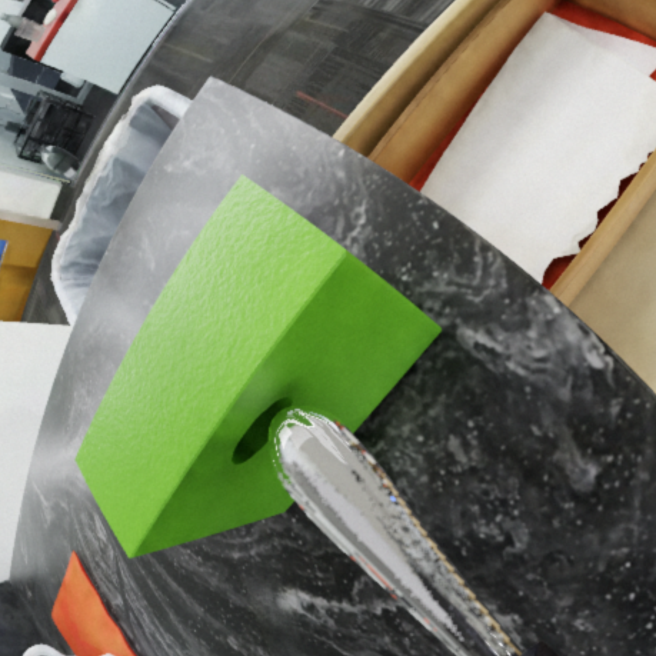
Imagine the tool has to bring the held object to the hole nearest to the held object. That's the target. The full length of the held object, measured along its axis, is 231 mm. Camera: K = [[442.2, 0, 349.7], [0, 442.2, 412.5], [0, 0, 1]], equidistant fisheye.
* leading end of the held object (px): (277, 415)
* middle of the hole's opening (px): (261, 432)
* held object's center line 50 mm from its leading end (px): (421, 573)
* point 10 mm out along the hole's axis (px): (284, 459)
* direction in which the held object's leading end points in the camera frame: [-0.66, -0.68, 0.34]
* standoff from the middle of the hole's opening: 2.8 mm
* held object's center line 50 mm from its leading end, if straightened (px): (421, 572)
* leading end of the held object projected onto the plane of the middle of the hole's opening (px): (271, 407)
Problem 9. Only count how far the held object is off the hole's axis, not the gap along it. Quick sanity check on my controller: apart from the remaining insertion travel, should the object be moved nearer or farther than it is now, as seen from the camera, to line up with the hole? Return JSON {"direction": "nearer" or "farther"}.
{"direction": "farther"}
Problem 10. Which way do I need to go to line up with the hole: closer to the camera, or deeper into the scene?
Deeper into the scene.
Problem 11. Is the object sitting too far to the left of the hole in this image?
No
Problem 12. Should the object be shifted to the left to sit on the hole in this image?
Yes
